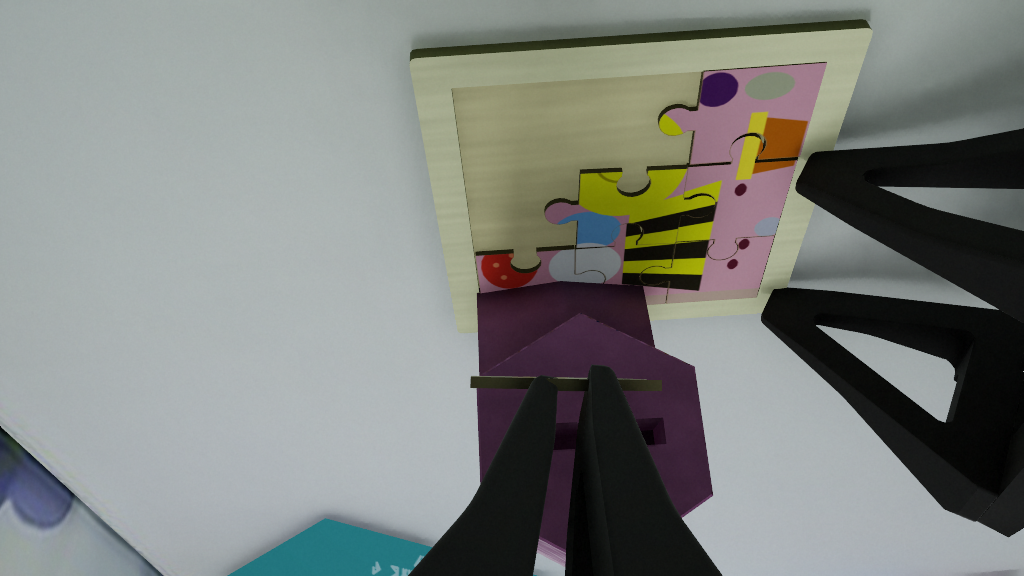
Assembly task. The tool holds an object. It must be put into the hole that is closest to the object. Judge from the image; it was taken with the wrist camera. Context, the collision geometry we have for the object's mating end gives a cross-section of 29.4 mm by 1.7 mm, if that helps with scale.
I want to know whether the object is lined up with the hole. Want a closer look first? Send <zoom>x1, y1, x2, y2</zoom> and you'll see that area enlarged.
<zoom>320, 70, 760, 510</zoom>
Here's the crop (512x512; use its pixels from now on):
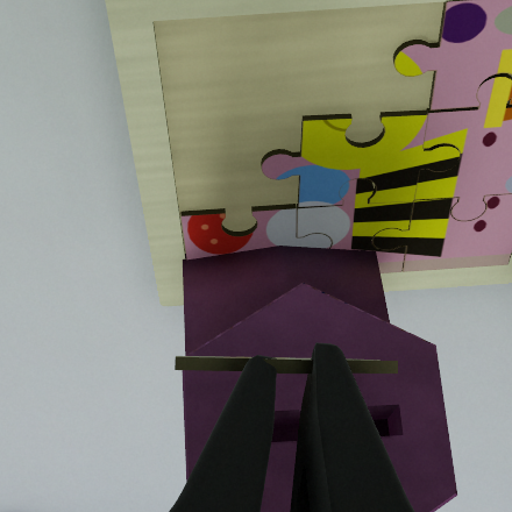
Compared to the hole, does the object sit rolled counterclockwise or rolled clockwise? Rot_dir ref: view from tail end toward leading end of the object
clockwise
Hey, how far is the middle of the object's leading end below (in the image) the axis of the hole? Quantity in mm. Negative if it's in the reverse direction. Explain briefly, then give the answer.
Leading end at (261, 362), hole at (316, 424)
Gap along the axis ≈ 27.7 mm
Pushed straight in, it lands at (255, 398)
Its miss has a component of 25.3 px toward the top of the picture
Scale that way ≈ 4.99 px/mm
Offset = 25.3 / 4.99 = 5.1 mm
=> -5.1
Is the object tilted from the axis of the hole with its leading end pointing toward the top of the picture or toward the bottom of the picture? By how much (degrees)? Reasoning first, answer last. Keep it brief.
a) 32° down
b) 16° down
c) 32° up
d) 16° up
Leading end at (261, 362)
30 mm back along its center line: (277, 364)
If it were straight, that would be at (270, 306)
The difference has a component of 55.8 px toward the bottom of the picture
At about 6.78 px/mm, that's 55.8 / 6.78 = 8.2 mm
Its tail end leans asin(8.2 / 30) = 16° that way, so its leading end points toward the top of the picture
=> d
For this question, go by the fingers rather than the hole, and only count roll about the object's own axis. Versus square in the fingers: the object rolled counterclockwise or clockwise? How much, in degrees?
counterclockwise, 7°
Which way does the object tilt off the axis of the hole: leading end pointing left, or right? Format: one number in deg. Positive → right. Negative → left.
-2
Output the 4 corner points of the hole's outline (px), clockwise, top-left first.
(230, 413), (399, 404), (403, 435), (231, 444)
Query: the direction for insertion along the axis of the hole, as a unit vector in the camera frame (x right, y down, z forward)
[-0.01, 0.37, 0.93]
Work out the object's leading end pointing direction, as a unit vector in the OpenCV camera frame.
[-0.04, 0.10, 0.99]
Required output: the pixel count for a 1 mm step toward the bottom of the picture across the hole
5.0
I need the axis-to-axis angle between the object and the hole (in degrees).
16°
